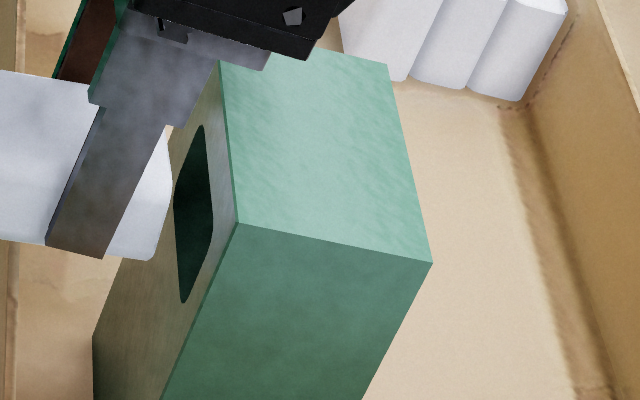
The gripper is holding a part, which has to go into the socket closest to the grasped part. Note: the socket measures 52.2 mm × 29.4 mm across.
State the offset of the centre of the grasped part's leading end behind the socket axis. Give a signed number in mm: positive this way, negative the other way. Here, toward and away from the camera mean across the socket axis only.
16
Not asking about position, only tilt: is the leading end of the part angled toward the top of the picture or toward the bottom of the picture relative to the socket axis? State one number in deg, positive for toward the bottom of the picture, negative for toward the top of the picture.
-2.8
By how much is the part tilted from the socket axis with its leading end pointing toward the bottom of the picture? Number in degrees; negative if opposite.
-2.8
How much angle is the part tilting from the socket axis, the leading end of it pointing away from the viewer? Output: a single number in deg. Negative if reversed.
-1.2
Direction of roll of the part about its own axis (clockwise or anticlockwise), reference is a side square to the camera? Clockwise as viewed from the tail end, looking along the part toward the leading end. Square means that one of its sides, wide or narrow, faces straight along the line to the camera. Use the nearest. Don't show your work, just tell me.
Clockwise
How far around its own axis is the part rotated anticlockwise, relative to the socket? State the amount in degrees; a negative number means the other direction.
5.0
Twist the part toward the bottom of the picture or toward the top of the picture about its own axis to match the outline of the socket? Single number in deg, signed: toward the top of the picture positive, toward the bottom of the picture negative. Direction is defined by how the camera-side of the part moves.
-5.0
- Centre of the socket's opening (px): [192, 212]
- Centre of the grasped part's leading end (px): [155, 177]
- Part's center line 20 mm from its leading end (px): [86, 166]
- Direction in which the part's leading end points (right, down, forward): [0.95, 0.15, 0.28]
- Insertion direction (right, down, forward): [0.93, 0.20, 0.30]
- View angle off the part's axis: 78.8°
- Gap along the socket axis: 9 mm
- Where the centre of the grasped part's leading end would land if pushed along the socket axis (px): [184, 183]
